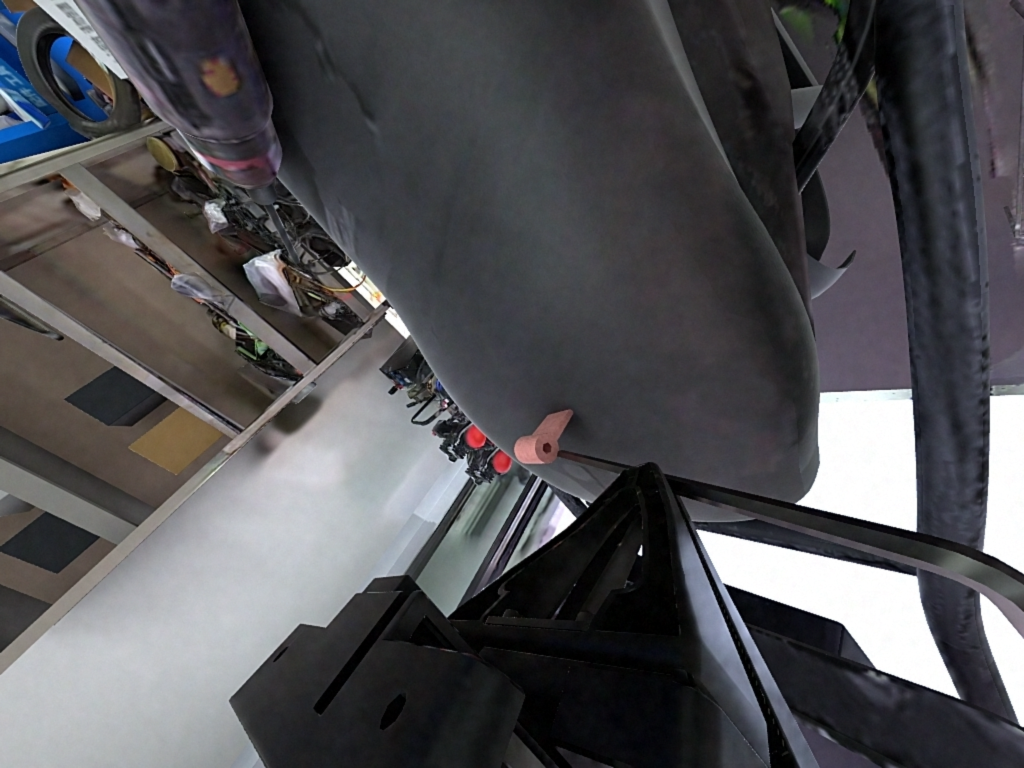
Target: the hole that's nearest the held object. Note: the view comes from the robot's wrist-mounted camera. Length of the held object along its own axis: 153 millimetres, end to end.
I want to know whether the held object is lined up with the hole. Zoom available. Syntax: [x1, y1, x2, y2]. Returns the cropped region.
[530, 400, 630, 500]
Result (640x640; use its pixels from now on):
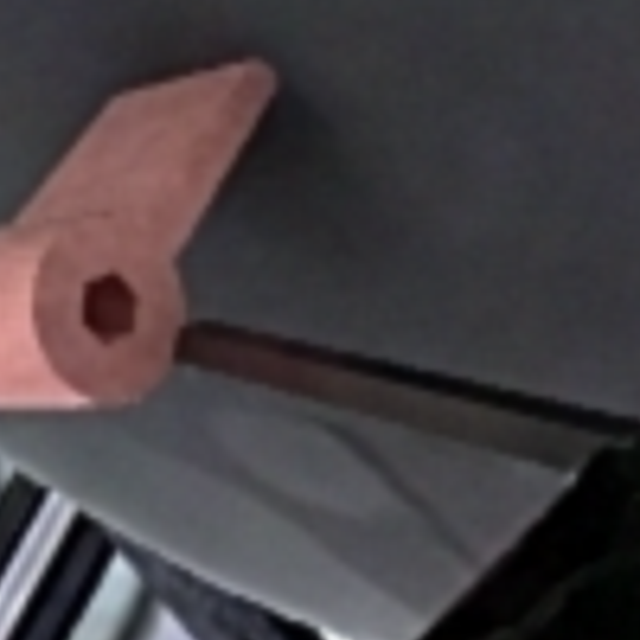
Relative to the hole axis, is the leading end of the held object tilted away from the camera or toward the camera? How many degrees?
Away, 14°
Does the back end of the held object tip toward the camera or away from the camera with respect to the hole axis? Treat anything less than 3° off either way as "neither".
Toward
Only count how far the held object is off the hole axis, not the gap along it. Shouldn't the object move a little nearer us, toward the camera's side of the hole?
Yes
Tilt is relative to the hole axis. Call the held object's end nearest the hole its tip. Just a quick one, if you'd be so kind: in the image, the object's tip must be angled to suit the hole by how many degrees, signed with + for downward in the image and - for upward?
+7°
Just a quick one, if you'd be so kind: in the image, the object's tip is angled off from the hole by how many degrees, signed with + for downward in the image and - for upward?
-7°
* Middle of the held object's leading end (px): (198, 349)
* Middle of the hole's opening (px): (109, 308)
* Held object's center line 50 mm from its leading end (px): (505, 432)
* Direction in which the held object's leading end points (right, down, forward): [-0.27, 0.09, 0.96]
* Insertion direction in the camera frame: [-0.49, 0.21, 0.85]
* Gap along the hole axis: 1.7 mm
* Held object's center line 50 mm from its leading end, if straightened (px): (636, 330)
